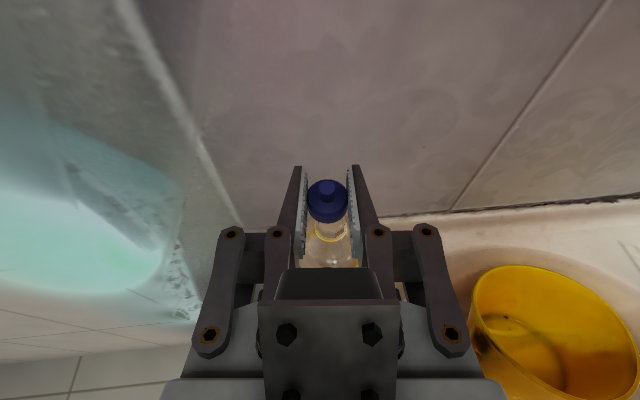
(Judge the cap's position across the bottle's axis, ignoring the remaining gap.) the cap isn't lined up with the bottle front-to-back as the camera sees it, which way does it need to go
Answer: forward, toward the camera
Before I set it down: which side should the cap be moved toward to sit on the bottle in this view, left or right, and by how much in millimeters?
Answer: Right, 2.2 millimeters
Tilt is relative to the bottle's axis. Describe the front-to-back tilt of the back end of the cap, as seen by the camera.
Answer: Leaning toward the camera
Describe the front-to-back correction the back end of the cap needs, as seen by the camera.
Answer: Leaning away from the camera
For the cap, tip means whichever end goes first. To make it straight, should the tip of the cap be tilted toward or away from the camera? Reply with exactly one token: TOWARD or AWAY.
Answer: TOWARD
